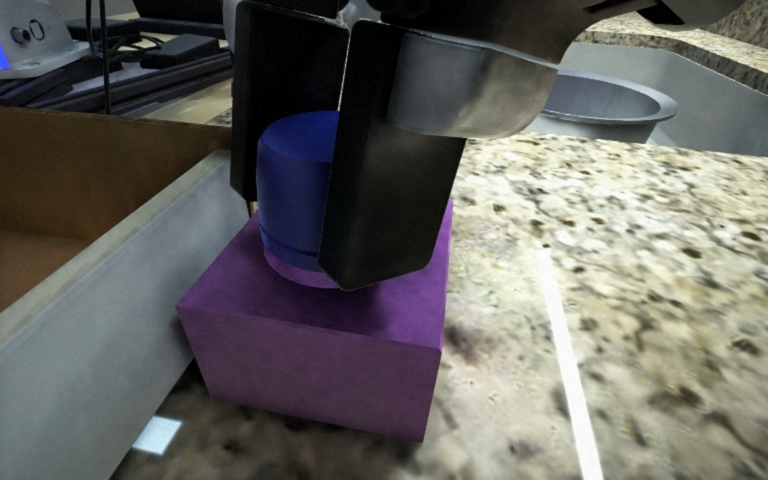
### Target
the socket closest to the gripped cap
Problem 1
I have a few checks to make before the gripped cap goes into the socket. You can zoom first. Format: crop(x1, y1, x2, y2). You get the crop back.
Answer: crop(220, 100, 490, 370)
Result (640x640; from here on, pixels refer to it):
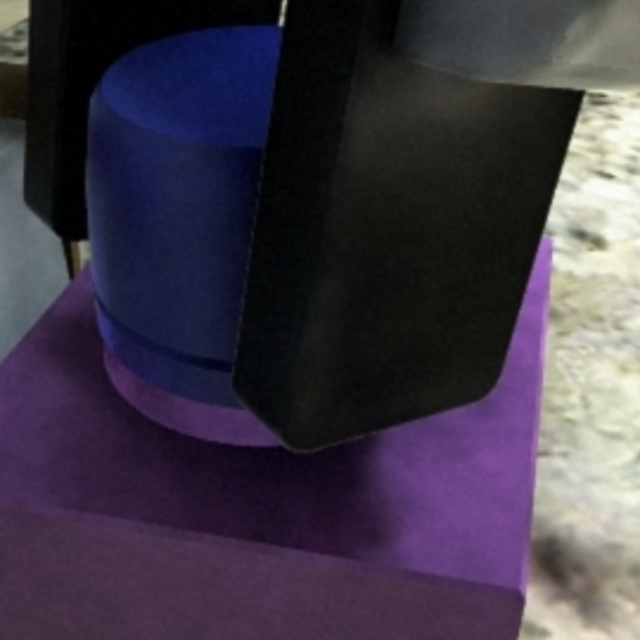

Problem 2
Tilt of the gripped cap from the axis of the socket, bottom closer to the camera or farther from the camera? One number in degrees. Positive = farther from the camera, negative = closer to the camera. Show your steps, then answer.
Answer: If it were straight, the gripped cap would be seen about 55° from end-on
It's seen about 55° from end-on
Its rear end leans 55 - 55 = 0°
So: 0

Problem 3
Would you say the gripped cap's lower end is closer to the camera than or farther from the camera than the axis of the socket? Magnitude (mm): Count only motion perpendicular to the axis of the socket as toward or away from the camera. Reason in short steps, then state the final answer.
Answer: Bottom at [278, 305], socket at [273, 333]
Gap along the axis ≈ 6.5 mm
Pushed straight in, it lands at [280, 360]
Its miss has a component of 27.0 px closer to the camera
Scale that way ≈ 6.19 px/mm
Offset = 27.0 / 6.19 = 4.4 mm
So: Closer, 4.4 mm

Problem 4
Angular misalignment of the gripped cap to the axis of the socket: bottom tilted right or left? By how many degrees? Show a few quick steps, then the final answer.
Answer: Bottom at [278, 305]
20 mm back along its center line: [270, 97]
If it were straight, that would be at [271, 96]
The difference has a component of 1.0 px left
At about 12.79 px/mm, that's 1.0 / 12.79 = 0.1 mm
Its rear end leans asin(0.1 / 20) = 0° that way
So: 0°

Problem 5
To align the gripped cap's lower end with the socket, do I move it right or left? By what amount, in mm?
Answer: Left, 0.5 mm
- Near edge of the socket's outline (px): [277, 448]
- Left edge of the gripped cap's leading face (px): [100, 311]
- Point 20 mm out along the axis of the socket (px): [266, 148]
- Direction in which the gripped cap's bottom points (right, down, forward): [-0.04, 0.80, 0.60]
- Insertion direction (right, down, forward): [-0.04, 0.80, 0.59]
